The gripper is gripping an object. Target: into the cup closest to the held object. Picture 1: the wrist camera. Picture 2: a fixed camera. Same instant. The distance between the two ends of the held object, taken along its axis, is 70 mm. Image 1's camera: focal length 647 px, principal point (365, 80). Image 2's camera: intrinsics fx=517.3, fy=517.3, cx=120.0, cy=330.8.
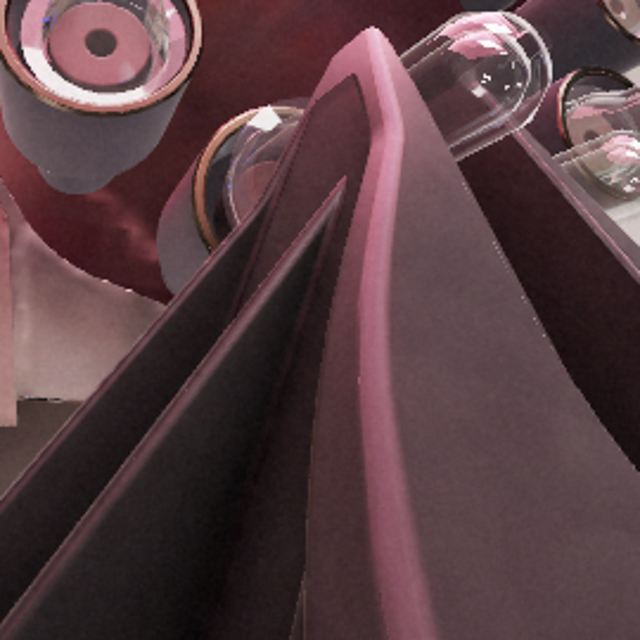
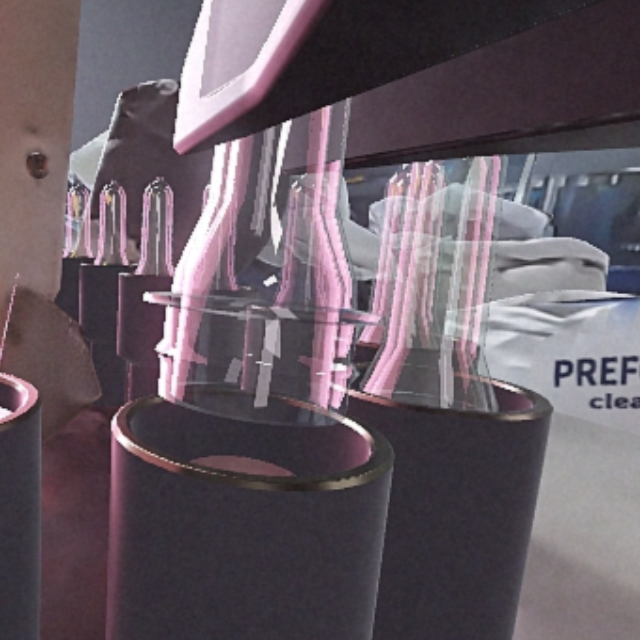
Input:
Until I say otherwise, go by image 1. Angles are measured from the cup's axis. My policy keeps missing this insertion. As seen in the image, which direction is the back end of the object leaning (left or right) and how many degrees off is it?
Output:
Right, 5 degrees
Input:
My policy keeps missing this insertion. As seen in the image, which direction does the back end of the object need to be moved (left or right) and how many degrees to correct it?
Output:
Left, 5 degrees
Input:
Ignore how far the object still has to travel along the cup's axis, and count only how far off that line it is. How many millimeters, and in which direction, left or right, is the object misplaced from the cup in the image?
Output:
2.2 mm, left
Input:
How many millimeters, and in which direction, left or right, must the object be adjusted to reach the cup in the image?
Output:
2.2 mm, right
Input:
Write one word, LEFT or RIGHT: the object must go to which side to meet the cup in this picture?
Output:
RIGHT
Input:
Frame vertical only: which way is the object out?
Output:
Toward the bottom
